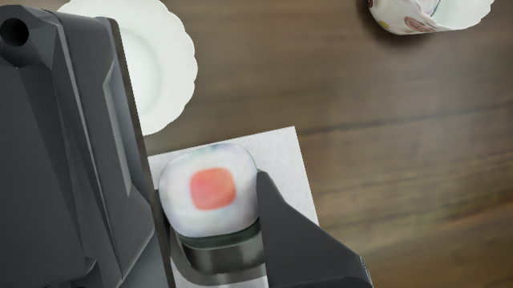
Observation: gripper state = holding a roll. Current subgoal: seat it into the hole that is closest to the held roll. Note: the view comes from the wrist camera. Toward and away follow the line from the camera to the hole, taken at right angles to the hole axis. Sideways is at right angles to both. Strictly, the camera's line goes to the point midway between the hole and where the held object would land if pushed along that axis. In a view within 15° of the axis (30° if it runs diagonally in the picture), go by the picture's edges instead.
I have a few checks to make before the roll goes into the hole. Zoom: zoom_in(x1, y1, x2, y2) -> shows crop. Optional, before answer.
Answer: zoom_in(110, 88, 310, 288)
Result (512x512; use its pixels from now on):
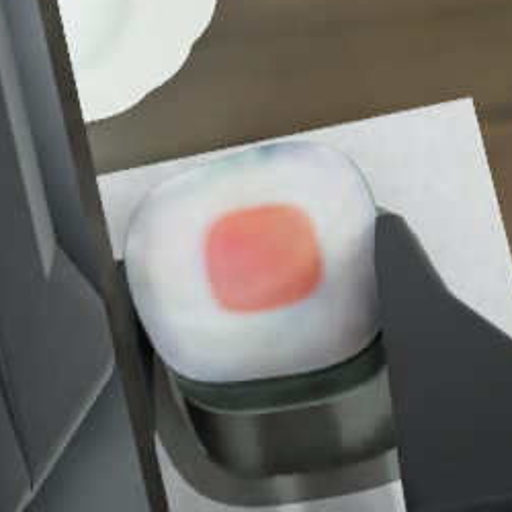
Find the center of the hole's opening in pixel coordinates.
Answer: [301, 349]
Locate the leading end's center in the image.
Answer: [276, 295]
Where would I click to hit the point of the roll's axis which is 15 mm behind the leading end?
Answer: [259, 252]
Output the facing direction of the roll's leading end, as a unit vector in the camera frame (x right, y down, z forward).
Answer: [0.08, 0.47, 0.88]
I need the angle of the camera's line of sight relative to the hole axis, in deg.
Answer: 24°
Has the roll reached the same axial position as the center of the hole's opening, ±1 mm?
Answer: No
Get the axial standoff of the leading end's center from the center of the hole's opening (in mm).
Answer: 16.7 mm
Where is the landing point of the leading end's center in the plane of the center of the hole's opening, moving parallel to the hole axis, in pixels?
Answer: [296, 341]
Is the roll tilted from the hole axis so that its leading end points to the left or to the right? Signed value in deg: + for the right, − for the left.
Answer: -1
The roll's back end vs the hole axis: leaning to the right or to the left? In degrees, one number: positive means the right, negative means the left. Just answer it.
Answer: 1
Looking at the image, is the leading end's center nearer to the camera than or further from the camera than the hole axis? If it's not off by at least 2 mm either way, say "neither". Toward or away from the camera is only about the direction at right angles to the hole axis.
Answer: neither
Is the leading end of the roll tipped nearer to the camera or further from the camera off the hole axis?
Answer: Further
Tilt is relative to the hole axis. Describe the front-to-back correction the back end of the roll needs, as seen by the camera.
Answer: Leaning away from the camera
